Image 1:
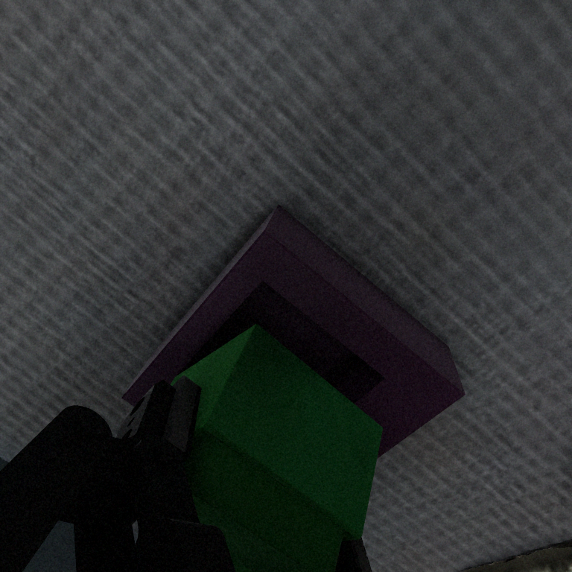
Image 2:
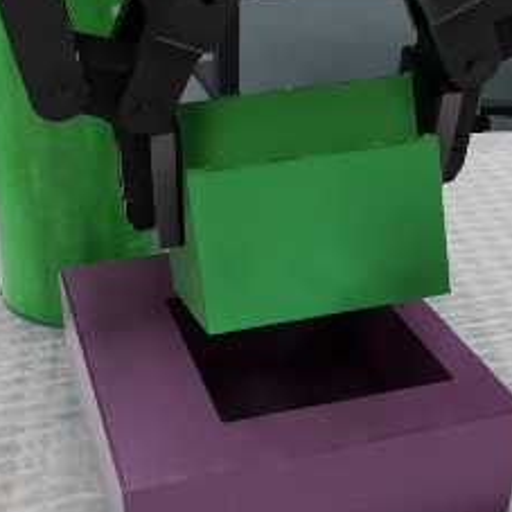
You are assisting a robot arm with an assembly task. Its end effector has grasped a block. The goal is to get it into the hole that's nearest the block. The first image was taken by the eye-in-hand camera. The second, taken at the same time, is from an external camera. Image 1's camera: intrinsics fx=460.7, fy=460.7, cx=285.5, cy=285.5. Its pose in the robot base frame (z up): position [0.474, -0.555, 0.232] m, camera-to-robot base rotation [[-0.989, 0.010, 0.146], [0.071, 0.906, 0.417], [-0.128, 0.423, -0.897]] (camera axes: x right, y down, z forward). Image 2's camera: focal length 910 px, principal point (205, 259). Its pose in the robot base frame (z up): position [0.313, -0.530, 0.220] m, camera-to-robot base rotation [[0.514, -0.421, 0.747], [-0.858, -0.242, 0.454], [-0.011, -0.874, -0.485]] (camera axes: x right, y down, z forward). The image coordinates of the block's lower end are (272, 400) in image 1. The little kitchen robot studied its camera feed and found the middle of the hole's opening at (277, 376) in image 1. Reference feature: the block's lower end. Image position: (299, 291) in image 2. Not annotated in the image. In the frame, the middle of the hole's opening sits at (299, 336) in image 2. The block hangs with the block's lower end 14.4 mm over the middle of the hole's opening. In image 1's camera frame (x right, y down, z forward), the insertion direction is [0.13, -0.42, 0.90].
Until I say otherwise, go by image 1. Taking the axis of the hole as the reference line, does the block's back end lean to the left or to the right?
left
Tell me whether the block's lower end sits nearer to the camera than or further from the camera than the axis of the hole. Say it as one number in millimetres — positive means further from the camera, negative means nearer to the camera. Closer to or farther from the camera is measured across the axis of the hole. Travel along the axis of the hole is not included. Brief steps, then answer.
Image 1: leading end at (272, 400), hole at (277, 376)
Image 2: leading end at (299, 291), hole at (299, 336)
Let g be the gap along the axis, d the offset away from image 1's camera, and s the offset to the right in image 1
s ≈ 0.3 mm
In image 1 it looks 9.1 mm out along the axis: 0.61 g + 0.8 d = 9.1
In image 2 it looks -0.6 mm across the axis (right is positive): -0.77 d - 0.64 s = -0.6
Solving: g = 14.2 mm, d = 0.5 mm
Final answer: 0.5
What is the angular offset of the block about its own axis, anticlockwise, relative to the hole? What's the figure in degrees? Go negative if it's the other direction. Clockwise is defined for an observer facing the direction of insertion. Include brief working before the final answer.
Across its leading end, its midline runs from (210, 353) to (328, 444)
Matched to the hole, that would run from (207, 355) to (332, 443)
So it's rolled about 5° clockwise
Final answer: -5
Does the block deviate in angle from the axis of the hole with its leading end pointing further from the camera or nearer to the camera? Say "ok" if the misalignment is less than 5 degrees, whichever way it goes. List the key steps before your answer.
Leading end at (272, 400)
30 mm back along its center line: (242, 474)
If it were straight, that would be at (257, 461)
The difference has a component of 20.9 px further from the camera
At about 2.2 px/mm, that's 20.9 / 2.2 = 9.5 mm
Its back end leans asin(9.5 / 30) = 18° that way, so its leading end points nearer to the camera
Final answer: nearer
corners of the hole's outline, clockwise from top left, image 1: (262, 280), (385, 378), (289, 456), (176, 375)
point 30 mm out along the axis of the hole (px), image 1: (264, 428)
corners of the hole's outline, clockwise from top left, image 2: (164, 298), (358, 269), (454, 379), (222, 423)
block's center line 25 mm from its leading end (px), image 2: (288, 199)
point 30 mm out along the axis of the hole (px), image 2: (303, 240)
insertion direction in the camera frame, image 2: [0.01, 0.87, 0.49]
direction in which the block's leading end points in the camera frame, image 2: [0.13, 0.98, 0.17]
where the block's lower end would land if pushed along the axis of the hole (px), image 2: (297, 336)
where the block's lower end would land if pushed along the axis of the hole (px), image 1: (277, 377)
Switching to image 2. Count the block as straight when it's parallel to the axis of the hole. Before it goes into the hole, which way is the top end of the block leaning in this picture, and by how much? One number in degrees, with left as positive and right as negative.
9°
